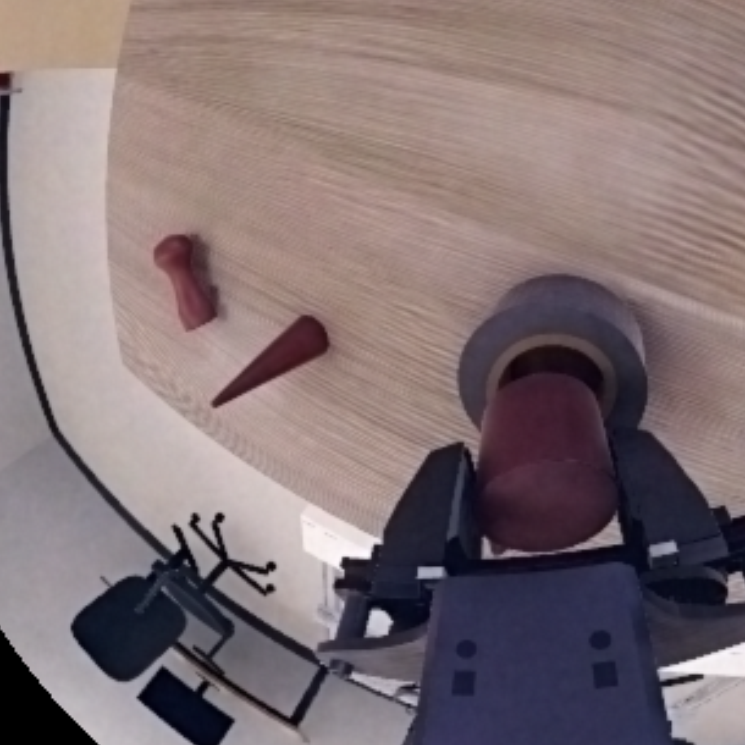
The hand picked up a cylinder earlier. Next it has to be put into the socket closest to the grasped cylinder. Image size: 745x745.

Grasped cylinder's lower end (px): (539, 421)
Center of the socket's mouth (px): (549, 394)
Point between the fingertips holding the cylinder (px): (542, 461)
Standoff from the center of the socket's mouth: 15 mm
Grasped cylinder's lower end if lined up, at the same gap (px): (543, 417)
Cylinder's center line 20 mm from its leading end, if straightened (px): (528, 459)
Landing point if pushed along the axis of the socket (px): (546, 398)
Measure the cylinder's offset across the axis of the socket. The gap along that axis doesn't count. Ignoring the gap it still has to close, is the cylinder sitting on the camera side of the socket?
No
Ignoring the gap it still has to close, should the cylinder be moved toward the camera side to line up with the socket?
Yes
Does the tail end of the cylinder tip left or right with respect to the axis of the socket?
Right
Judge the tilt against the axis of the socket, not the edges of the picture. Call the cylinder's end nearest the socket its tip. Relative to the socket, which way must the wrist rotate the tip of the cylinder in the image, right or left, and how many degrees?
Right, 12 degrees
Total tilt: 12 degrees
